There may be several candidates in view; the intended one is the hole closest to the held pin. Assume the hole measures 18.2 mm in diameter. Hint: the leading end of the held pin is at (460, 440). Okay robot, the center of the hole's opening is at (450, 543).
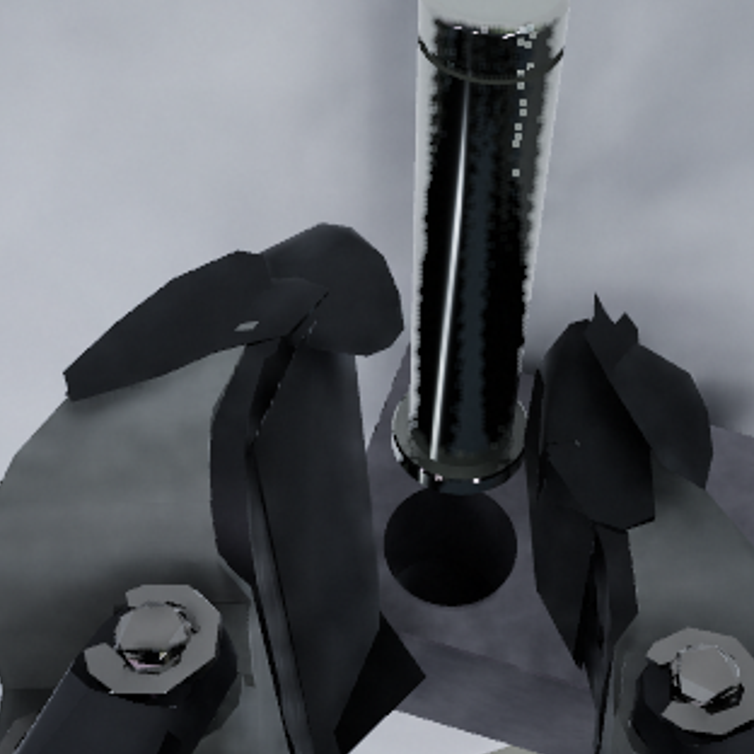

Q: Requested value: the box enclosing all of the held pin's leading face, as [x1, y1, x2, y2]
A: [392, 388, 527, 497]
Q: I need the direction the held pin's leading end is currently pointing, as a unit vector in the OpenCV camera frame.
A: [-0.07, 0.64, 0.77]
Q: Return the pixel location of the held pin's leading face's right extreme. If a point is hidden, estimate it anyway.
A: (527, 448)
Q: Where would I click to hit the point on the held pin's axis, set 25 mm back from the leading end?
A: (471, 288)
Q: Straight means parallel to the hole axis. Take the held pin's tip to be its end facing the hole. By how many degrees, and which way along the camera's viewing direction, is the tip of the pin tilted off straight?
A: 7° toward the camera
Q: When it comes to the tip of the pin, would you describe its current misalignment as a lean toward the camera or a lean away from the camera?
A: Toward
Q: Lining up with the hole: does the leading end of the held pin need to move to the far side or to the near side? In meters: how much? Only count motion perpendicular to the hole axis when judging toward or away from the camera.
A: 0.000 m
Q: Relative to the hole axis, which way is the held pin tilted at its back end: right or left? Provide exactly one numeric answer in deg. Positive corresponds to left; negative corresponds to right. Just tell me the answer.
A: +2
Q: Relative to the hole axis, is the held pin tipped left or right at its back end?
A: left
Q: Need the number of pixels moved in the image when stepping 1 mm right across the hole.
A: 7.3
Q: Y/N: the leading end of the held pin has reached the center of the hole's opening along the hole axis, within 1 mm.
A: no
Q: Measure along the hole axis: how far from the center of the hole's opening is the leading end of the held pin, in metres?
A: 0.027 m
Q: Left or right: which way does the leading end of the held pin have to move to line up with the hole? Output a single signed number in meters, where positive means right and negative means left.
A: +0.001
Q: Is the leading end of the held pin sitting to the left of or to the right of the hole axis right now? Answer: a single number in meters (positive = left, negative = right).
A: +0.001
